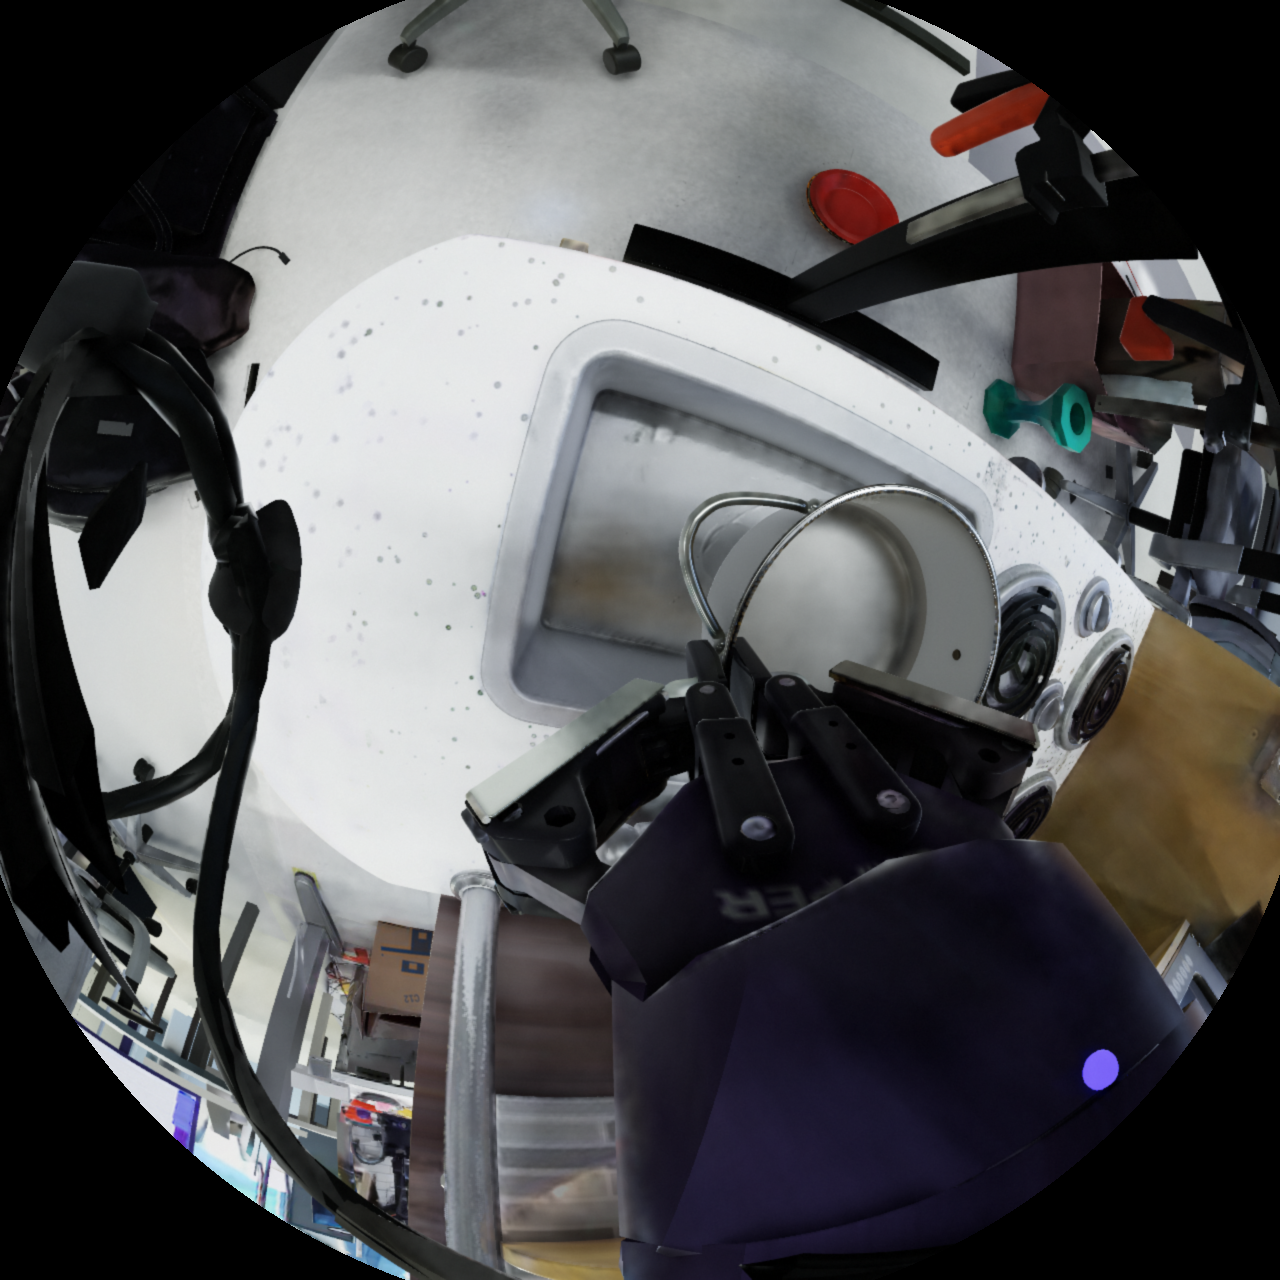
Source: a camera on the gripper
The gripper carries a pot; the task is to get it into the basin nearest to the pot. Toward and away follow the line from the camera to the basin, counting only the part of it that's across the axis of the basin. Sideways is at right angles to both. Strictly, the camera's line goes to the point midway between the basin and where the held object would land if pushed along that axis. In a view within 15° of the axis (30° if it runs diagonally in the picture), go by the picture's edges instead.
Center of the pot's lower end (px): x=814, y=622
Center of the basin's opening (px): x=779, y=595
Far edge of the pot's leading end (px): x=874, y=676
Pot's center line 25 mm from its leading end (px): x=840, y=636
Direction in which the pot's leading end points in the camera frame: [-0.12, -0.29, 0.95]
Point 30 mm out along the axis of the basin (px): x=807, y=620
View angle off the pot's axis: 32 degrees
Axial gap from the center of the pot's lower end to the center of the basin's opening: 7.7 mm
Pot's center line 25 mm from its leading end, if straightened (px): x=839, y=645
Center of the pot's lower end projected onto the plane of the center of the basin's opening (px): x=807, y=615
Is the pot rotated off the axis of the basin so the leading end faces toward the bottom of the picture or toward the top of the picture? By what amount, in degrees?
6 degrees down
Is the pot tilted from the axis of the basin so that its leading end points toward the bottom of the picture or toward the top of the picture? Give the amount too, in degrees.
6 degrees down
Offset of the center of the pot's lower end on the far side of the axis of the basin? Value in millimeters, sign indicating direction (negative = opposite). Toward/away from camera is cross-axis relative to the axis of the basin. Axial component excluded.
20.2
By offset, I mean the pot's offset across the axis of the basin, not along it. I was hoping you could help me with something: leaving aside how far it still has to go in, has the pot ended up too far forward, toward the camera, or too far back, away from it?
back
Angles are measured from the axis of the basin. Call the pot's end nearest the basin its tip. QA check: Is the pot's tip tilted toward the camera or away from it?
The tip is tilted 6° away from the camera.
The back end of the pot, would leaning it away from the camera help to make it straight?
Yes
